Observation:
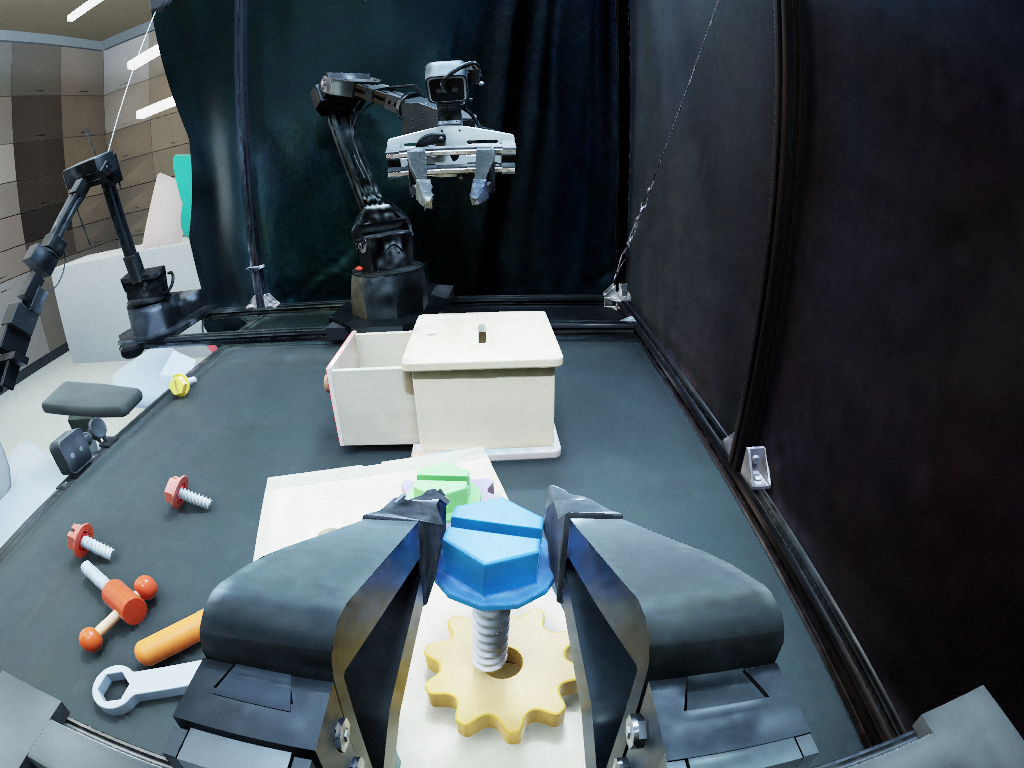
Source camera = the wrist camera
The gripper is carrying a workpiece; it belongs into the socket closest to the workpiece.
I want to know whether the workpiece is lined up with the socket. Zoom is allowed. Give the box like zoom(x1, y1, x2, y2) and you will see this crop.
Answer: zoom(410, 570, 570, 730)
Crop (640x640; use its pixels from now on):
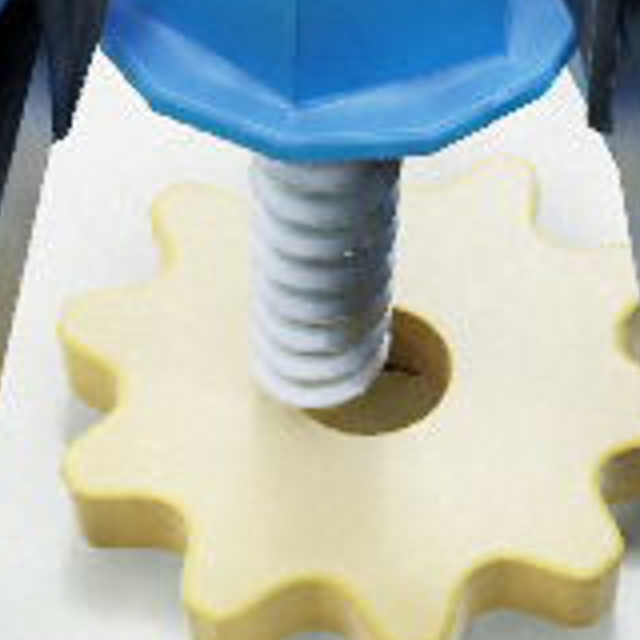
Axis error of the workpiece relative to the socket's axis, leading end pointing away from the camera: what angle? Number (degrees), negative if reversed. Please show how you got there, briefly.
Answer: If it were straight, the workpiece would be seen about 34° from end-on
It's seen about 35° from end-on
Its top leans 35 - 34 = 1° further from the camera, so its leading end points nearer to the camera
Answer: -1
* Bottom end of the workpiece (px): [317, 360]
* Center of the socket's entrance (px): [368, 368]
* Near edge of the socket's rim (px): [373, 435]
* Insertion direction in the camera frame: [0.01, 0.91, 0.42]
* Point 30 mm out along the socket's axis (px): [359, 144]
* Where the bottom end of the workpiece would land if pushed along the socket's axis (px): [318, 365]
